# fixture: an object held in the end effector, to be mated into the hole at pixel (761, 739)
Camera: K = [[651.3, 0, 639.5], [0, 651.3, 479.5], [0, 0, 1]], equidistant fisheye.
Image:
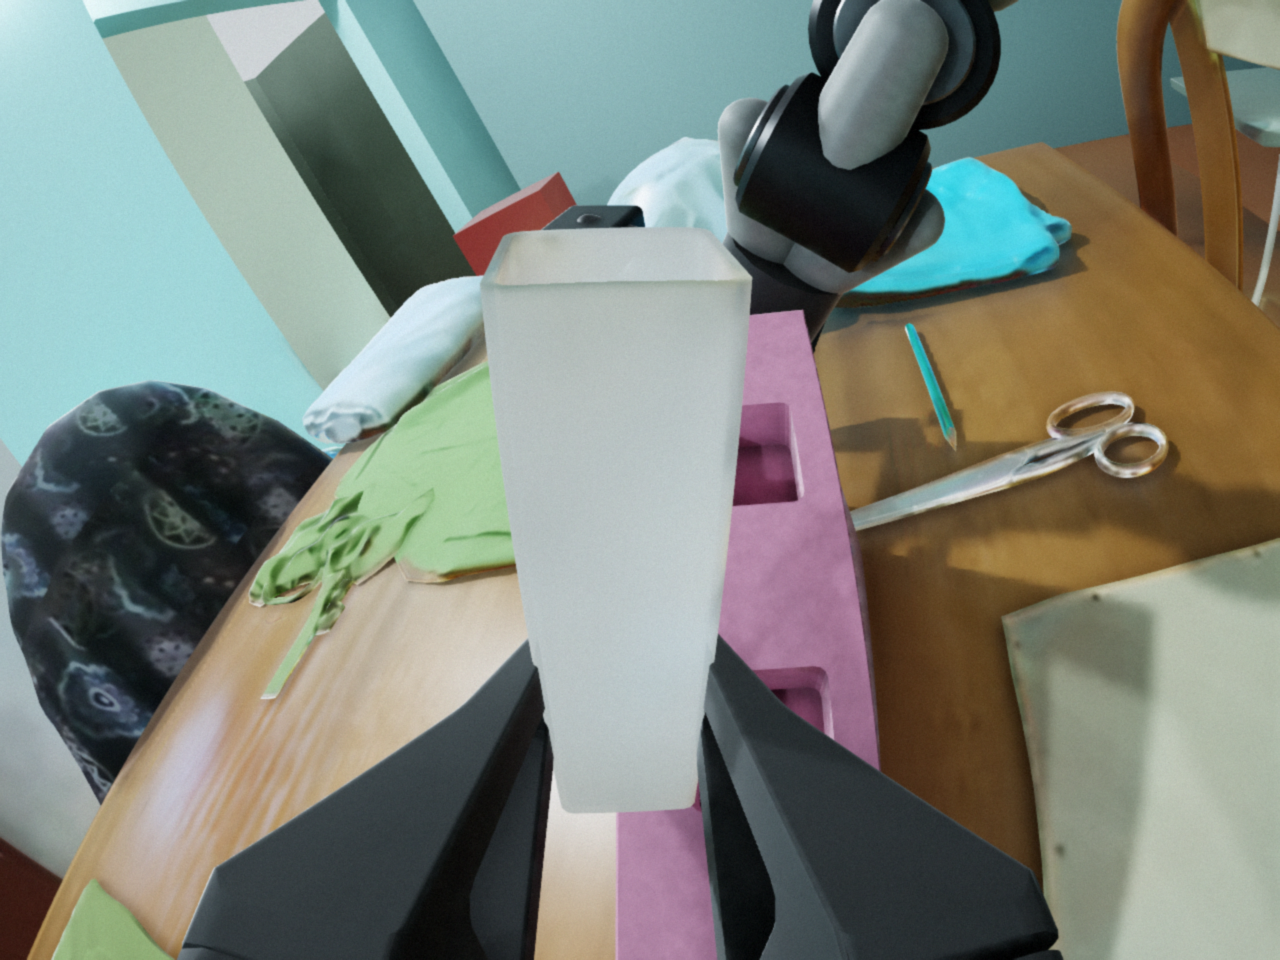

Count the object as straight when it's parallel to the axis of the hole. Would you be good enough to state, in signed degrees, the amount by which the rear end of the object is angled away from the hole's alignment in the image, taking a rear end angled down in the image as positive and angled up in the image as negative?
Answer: -24°
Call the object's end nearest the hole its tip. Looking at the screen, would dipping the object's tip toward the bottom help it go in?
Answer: No
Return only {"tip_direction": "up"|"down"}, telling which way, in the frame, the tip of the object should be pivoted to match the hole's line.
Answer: {"tip_direction": "up"}
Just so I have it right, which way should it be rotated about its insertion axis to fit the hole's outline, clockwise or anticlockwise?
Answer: Clockwise
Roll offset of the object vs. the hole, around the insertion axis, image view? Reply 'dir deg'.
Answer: ccw 7
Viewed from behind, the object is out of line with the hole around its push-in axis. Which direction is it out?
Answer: Counterclockwise
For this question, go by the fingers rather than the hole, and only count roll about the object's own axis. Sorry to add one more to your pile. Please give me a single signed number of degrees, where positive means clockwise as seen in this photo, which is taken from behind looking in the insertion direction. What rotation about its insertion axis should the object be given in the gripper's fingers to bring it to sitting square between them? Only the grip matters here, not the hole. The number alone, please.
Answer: 4
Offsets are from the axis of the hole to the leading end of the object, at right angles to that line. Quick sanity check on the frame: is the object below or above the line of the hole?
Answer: Below
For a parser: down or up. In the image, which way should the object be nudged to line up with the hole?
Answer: up
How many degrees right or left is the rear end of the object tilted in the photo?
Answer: 10° right.
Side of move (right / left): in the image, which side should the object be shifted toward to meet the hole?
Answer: Right
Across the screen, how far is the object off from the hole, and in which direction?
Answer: 29.3 mm to the left
